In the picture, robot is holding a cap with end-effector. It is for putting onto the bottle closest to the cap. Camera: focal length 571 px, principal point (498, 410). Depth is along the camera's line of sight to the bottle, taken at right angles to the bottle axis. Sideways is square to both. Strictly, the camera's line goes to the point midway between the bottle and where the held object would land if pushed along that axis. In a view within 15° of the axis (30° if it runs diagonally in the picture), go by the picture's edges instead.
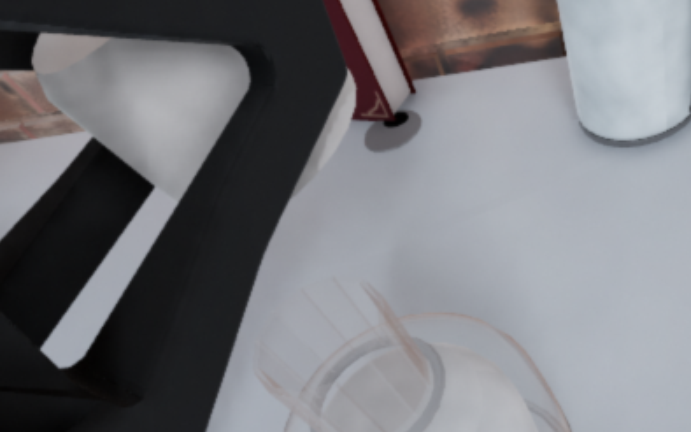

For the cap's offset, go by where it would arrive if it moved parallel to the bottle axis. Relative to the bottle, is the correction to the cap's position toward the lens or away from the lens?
Toward the lens
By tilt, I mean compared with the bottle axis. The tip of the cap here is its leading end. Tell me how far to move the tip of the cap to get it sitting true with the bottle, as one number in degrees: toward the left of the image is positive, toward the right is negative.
9°
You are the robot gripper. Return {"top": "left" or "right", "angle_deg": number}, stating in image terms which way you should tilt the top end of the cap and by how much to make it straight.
{"top": "right", "angle_deg": 9}
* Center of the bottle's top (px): (317, 333)
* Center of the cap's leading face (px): (270, 143)
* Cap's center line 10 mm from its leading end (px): (226, 97)
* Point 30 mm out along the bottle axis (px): (223, 231)
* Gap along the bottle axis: 32.8 mm
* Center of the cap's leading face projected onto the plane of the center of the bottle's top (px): (358, 267)
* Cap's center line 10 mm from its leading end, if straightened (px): (233, 90)
